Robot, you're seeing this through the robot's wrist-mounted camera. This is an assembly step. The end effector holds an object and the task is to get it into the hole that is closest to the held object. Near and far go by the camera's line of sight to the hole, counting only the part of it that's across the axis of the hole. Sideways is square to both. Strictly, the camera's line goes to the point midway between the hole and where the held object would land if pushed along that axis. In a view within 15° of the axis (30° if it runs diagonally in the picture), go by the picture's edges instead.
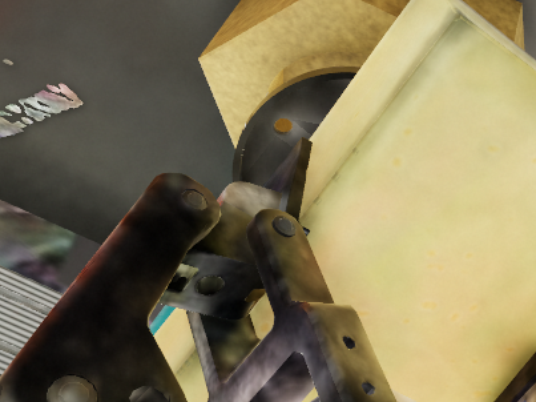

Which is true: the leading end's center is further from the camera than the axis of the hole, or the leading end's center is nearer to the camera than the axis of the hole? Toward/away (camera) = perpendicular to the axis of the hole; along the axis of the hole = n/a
nearer
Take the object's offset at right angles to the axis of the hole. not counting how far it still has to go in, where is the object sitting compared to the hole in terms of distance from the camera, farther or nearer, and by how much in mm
nearer, 2.8 mm
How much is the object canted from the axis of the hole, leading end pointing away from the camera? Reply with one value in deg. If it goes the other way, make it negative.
27
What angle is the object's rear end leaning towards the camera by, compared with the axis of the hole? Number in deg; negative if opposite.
27
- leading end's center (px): (345, 166)
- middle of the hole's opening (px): (363, 133)
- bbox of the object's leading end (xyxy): [235, 65, 450, 258]
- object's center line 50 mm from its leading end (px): (345, 248)
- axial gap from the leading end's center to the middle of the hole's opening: 18.7 mm
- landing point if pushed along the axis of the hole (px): (362, 126)
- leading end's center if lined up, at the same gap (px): (347, 172)
